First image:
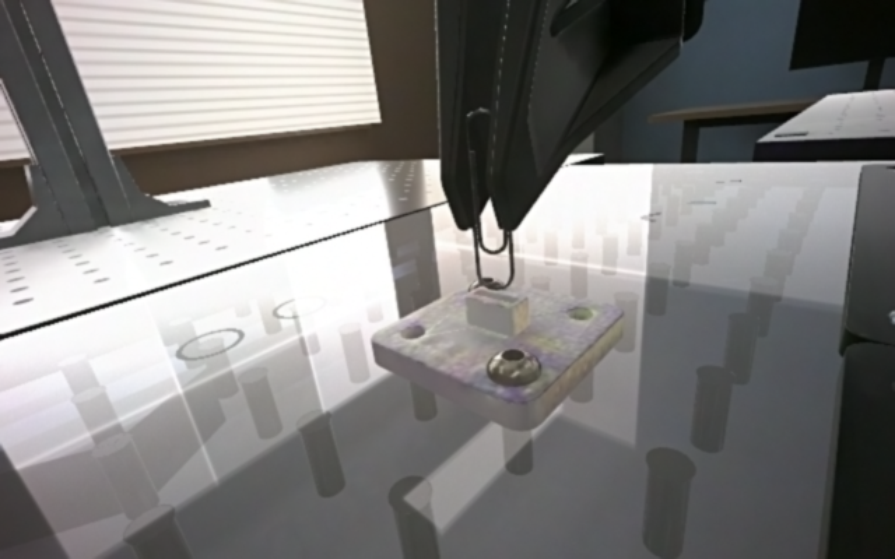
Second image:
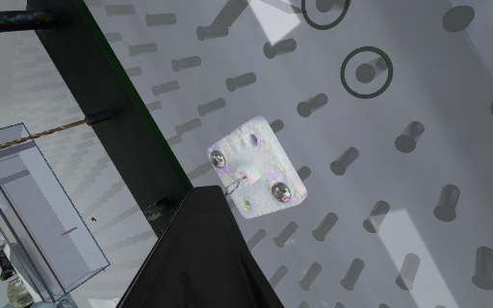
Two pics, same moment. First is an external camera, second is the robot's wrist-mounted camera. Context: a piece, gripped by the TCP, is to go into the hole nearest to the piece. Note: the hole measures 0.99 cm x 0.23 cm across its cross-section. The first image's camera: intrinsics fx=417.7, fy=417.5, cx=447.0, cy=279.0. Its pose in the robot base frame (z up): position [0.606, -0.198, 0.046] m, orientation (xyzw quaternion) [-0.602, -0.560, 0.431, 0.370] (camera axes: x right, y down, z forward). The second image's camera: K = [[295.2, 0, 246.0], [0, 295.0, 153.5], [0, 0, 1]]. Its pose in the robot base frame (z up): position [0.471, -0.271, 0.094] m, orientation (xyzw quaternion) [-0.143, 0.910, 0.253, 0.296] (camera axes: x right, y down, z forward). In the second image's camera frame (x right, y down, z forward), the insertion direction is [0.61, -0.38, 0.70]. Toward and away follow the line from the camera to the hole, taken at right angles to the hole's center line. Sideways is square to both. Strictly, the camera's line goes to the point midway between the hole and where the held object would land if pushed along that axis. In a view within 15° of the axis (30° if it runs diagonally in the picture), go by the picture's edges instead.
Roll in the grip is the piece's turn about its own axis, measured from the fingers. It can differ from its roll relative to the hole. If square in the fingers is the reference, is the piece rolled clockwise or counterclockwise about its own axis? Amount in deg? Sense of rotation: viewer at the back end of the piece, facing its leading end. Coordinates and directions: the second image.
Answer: counterclockwise, 16°
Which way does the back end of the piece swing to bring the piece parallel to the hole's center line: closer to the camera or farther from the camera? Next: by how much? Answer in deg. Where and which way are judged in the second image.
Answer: 0°
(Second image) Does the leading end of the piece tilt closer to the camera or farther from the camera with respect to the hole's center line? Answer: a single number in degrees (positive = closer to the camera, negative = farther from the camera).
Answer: 0
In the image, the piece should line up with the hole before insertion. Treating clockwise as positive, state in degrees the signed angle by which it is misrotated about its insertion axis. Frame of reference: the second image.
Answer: -30°
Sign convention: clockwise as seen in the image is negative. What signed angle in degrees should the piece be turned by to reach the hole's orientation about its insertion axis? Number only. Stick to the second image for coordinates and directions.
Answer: -30
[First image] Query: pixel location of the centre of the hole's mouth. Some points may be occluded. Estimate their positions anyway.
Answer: (495, 296)
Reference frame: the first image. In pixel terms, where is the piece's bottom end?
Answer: (496, 290)
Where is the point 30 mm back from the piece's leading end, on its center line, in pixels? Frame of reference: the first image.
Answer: (484, 137)
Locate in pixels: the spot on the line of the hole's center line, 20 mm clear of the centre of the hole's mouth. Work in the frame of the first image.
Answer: (488, 198)
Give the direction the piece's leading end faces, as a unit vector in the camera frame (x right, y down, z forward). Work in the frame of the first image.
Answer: [0.11, 0.93, 0.35]
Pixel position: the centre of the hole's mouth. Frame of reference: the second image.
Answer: (240, 180)
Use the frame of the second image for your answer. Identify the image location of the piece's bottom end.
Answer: (239, 182)
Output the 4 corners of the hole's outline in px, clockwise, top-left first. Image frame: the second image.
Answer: (232, 181), (245, 175), (248, 179), (234, 185)
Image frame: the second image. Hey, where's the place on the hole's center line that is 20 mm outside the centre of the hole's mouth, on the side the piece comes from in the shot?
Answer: (207, 203)
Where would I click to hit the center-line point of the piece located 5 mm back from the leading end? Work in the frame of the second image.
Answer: (232, 188)
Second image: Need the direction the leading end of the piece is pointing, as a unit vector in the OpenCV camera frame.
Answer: [0.61, -0.37, 0.70]
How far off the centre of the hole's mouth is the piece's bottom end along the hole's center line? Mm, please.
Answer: 1 mm
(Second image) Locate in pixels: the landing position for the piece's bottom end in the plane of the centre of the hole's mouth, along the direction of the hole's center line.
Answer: (240, 181)
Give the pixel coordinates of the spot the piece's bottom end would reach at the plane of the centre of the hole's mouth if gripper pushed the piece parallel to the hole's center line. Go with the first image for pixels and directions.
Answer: (497, 294)
